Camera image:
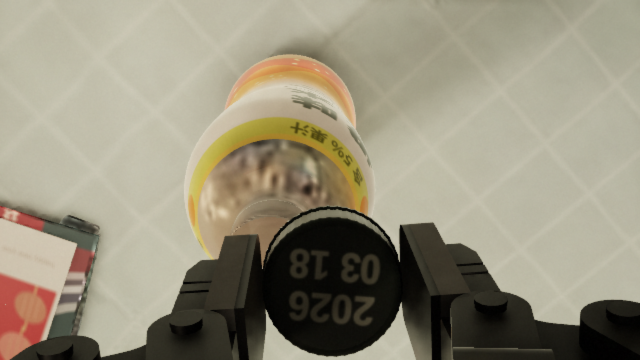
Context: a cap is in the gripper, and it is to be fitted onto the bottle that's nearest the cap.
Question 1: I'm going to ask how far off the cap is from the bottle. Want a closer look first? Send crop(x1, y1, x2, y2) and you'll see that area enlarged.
crop(160, 40, 480, 360)
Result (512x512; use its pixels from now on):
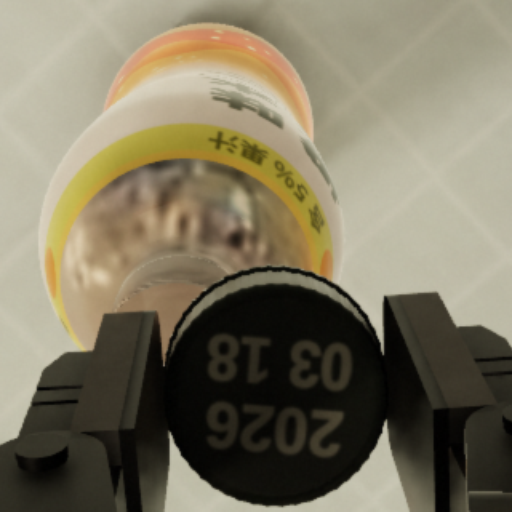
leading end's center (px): [274, 373]
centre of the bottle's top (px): [177, 351]
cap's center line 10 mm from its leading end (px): [275, 386]
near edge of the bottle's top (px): [179, 282]
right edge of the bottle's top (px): [250, 353]
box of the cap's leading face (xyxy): [164, 264, 383, 482]
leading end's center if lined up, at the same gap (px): [164, 454]
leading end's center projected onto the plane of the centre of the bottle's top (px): [267, 283]

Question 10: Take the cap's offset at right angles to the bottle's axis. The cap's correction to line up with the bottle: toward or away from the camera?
Away

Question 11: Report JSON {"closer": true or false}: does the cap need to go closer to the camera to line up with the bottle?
{"closer": false}

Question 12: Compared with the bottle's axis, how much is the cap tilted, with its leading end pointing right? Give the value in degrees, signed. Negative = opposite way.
1

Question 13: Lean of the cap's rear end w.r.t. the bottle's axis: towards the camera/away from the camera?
towards

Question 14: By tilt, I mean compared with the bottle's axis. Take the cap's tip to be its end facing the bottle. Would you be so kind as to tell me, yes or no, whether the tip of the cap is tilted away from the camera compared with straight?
Yes
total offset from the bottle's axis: 19.8 mm
